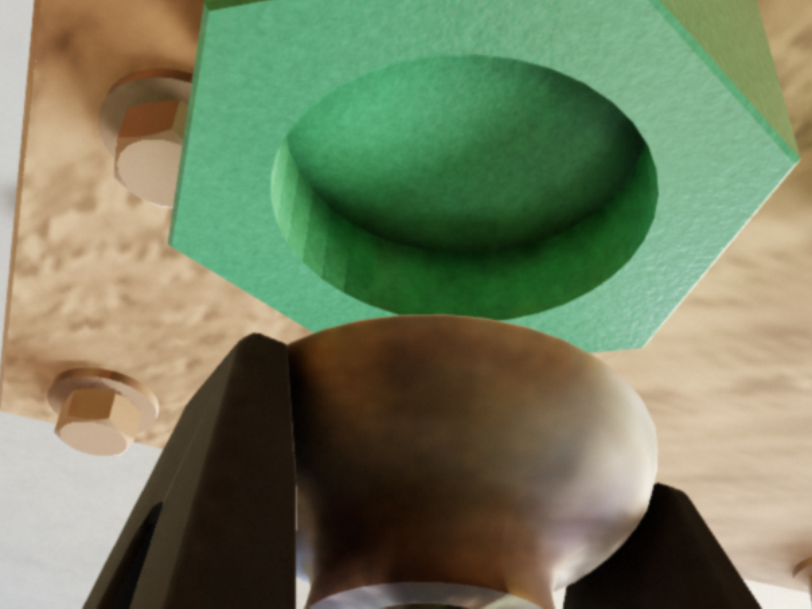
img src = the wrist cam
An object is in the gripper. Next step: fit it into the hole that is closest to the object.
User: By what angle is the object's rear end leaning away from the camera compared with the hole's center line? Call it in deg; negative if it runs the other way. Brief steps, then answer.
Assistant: Leading end at [435, 436]
10 mm back along its center line: [432, 528]
If it were straight, that would be at [431, 529]
The difference has a component of 1.2 px nearer to the camera
At about 4.66 px/mm, that's 1.2 / 4.66 = 0.3 mm
Its rear end leans asin(0.3 / 10) = 2° that way, so its leading end points further from the camera
=> -2
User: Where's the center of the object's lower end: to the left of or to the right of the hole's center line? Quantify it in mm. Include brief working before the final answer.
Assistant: Leading end at [435, 436], hole at [462, 208]
Gap along the axis ≈ 29.5 mm
Pushed straight in, it lands at [442, 218]
Its miss has a component of 19.1 px to the left
Scale that way ≈ 8.51 px/mm
Offset = 19.1 / 8.51 = 2.2 mm
=> Left, 2.2 mm
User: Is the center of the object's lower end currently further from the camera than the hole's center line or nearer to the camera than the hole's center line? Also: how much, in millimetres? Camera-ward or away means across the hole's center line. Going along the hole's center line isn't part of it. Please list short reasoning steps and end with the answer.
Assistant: Leading end at [435, 436], hole at [462, 208]
Gap along the axis ≈ 29.5 mm
Pushed straight in, it lands at [442, 218]
Its miss has a component of 10.3 px further from the camera
Scale that way ≈ 5.8 px/mm
Offset = 10.3 / 5.8 = 1.8 mm
=> Further, 1.8 mm
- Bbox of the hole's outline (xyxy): [270, 54, 656, 322]
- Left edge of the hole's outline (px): [271, 203]
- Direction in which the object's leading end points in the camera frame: [0.04, -0.76, 0.64]
